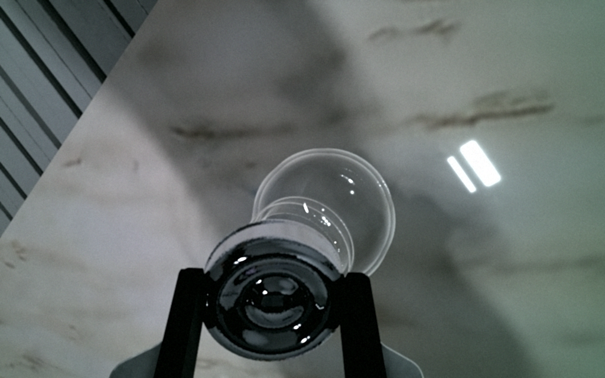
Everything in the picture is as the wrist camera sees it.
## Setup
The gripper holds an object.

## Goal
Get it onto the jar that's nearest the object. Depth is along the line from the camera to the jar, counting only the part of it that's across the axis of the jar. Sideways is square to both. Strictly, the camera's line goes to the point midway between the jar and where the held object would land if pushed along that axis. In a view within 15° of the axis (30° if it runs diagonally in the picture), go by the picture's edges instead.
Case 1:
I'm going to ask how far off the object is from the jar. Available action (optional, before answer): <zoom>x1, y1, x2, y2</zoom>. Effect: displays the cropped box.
<zoom>180, 148, 410, 378</zoom>
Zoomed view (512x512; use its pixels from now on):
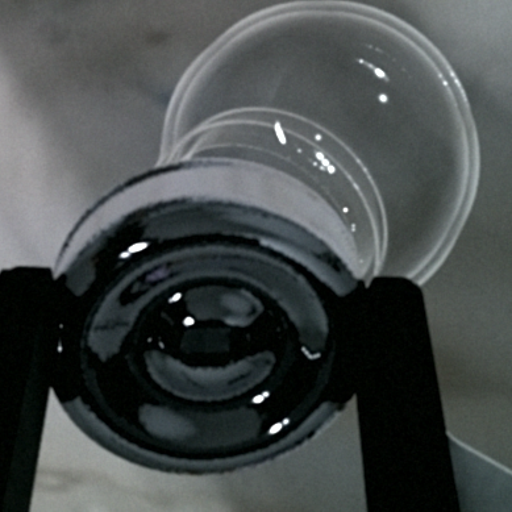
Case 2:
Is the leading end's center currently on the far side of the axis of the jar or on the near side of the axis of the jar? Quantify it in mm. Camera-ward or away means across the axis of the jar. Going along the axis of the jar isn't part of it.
0.1 mm to the far side
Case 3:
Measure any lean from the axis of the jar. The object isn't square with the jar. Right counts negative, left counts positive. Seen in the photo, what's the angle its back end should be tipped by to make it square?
22°
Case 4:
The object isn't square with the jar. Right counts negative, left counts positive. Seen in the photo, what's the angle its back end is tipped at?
-22°
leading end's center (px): x=209, y=297
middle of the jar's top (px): x=245, y=251
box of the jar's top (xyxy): [135, 135, 368, 359]
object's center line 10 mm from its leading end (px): x=210, y=334
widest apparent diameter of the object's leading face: 311 px
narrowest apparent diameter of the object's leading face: 263 px
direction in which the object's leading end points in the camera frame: [-0.10, -0.33, 0.94]
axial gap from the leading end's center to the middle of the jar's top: 15.9 mm
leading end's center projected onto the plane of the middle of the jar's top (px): x=244, y=251
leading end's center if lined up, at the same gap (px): x=211, y=297
